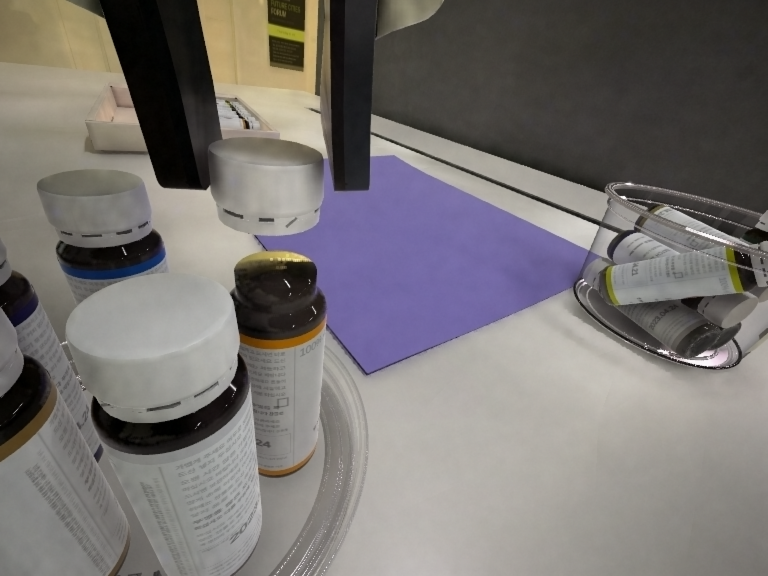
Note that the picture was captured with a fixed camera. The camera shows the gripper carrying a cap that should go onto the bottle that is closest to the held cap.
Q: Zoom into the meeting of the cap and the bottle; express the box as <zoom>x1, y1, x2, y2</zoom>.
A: <zoom>170, 100, 380, 310</zoom>
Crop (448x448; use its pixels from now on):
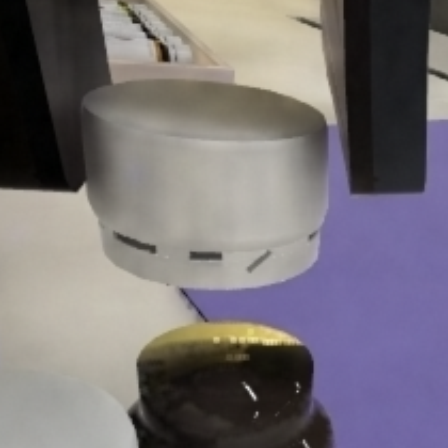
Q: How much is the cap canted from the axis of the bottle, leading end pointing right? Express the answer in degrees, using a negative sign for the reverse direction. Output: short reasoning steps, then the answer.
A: Leading end at [214, 245]
10 mm back along its center line: [211, 144]
If it were straight, that would be at [211, 144]
The difference has a component of 0.5 px left
At about 11.3 px/mm, that's 0.5 / 11.3 = 0.0 mm
Its tail end leans asin(0.0 / 10) = 0° that way
Answer: 0
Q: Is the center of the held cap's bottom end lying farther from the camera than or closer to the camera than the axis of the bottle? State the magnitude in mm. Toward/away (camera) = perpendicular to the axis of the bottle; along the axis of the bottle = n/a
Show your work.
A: Leading end at [214, 245], bottle at [227, 361]
Gap along the axis ≈ 12.4 mm
Pushed straight on, it lands at [218, 351]
Its miss has a component of 9.2 px farther from the camera
Scale that way ≈ 4.7 px/mm
Offset = 9.2 / 4.7 = 2.0 mm
Answer: 2.0 mm farther
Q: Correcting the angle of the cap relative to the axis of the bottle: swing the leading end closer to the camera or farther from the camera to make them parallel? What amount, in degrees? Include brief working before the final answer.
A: If it were straight, the cap would be seen about 67° from end-on
It's seen about 67° from end-on
Its tail end leans 67 - 67 = 0°
Answer: 0°
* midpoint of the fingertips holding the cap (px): [216, 160]
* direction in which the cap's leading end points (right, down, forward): [-0.14, 0.83, 0.54]
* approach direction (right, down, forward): [-0.15, 0.83, 0.54]
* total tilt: 0°
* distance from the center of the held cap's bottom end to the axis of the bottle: 2.2 mm
